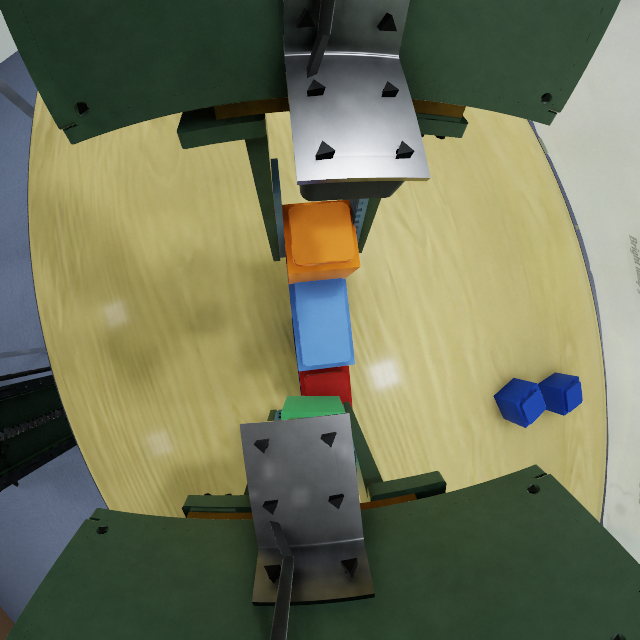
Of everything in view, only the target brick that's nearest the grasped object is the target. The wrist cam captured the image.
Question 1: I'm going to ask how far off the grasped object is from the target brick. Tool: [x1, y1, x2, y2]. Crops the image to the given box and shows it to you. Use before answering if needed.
[230, 360, 390, 520]
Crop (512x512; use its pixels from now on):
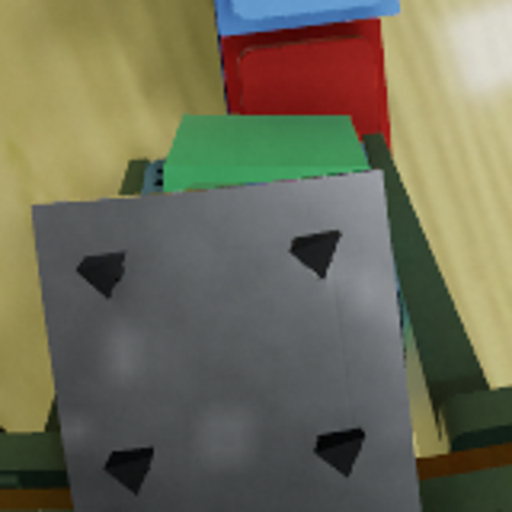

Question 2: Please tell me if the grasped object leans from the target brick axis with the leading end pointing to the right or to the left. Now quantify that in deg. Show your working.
Leading end at (265, 194)
10 mm back along its center line: (265, 209)
If it were straight, that would be at (269, 210)
The difference has a component of 3.4 px to the left
At about 5.41 px/mm, that's 3.4 / 5.41 = 0.6 mm
Its back end leans asin(0.6 / 10) = 3° that way, so its leading end points to the right
Final answer: Right, 3 deg

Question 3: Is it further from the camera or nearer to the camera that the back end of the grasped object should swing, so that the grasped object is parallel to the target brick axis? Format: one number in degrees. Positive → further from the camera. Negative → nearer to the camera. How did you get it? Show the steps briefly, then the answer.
Leading end at (265, 194)
10 mm back along its center line: (265, 209)
If it were straight, that would be at (269, 210)
The difference has a component of 2.0 px nearer to the camera
At about 5.06 px/mm, that's 2.0 / 5.06 = 0.4 mm
Its back end leans asin(0.4 / 10) = 2° that way, so its leading end points further from the camera
Final answer: +2

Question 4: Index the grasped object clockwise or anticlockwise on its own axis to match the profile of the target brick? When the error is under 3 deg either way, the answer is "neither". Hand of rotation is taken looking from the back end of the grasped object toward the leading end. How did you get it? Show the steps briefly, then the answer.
Across its leading end, its midline runs from (183, 193) to (348, 194)
Matched to the target brick, that would run from (183, 201) to (347, 185)
So it's rolled about 6° clockwise
Final answer: Anticlockwise

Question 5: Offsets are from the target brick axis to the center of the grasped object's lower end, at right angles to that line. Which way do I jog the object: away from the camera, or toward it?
toward

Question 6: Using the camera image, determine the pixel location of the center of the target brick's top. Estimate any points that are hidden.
(312, 111)

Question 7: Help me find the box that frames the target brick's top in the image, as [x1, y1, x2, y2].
[235, 35, 386, 185]

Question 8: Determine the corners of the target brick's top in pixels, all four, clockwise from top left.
(235, 51), (373, 35), (386, 167), (250, 185)

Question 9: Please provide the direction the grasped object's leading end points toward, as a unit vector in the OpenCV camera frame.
[-0.02, 0.02, 1.00]

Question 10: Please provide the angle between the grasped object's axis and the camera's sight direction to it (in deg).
17 deg

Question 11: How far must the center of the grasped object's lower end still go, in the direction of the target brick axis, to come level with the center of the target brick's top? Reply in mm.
Unclear from nearly end-on: roughly 1 to 22 mm. A look from the side would help.

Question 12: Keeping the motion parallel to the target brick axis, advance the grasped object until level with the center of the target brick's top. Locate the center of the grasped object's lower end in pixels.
(264, 189)
